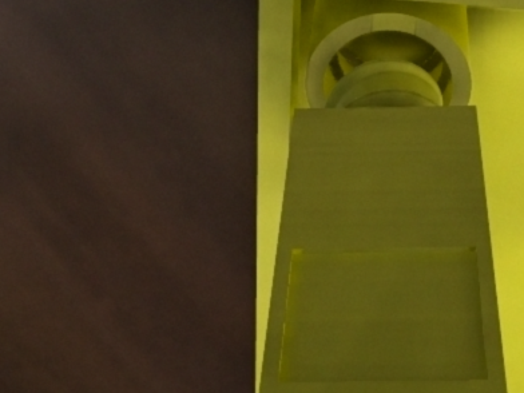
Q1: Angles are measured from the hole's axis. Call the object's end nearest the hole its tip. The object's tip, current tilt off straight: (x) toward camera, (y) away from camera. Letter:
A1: y
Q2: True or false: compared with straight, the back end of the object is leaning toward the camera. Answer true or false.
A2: true
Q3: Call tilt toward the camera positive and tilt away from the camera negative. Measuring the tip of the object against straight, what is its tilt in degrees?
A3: -2°
